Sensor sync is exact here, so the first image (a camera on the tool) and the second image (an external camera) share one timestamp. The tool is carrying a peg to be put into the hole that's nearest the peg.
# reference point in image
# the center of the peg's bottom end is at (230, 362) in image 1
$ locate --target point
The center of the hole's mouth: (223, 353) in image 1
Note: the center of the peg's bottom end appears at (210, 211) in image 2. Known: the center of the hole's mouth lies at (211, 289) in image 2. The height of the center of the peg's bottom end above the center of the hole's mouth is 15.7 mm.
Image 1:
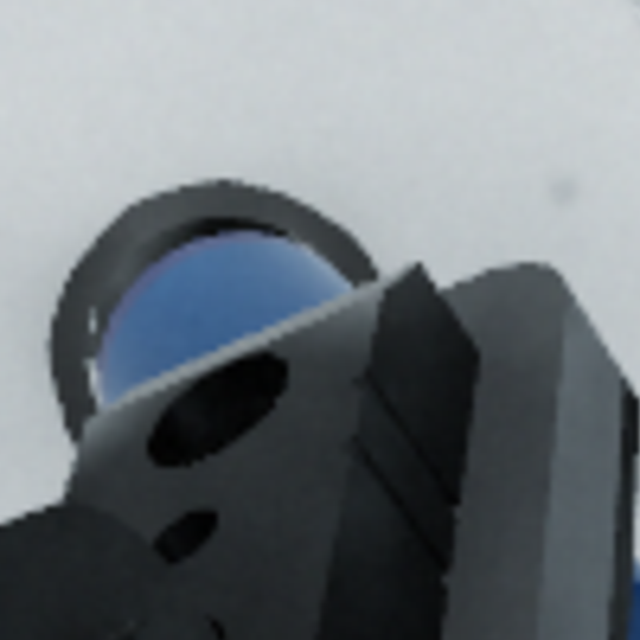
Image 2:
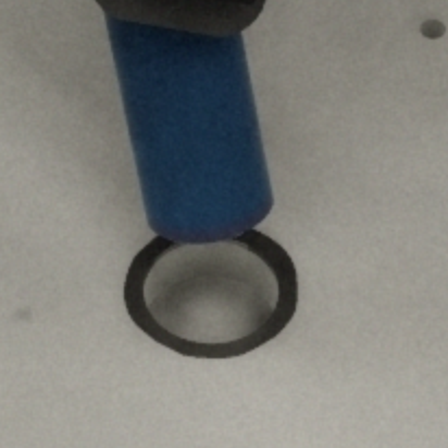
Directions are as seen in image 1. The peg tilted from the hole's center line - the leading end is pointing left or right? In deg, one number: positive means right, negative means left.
-15.2
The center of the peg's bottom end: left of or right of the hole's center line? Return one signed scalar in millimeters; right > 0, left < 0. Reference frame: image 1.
0
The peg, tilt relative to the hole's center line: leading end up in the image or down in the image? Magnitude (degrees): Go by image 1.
16.3° up
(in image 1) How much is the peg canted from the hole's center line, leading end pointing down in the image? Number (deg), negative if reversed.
-16.3
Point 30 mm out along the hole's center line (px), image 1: (232, 381)
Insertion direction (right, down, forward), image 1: [-0.03, -0.09, 1.00]
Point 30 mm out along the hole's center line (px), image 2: (214, 136)
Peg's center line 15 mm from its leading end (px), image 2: (190, 107)
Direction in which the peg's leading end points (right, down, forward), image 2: [0.15, 0.83, 0.54]
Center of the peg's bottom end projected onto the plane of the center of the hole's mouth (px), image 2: (209, 290)
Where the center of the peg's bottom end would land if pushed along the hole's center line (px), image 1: (226, 349)
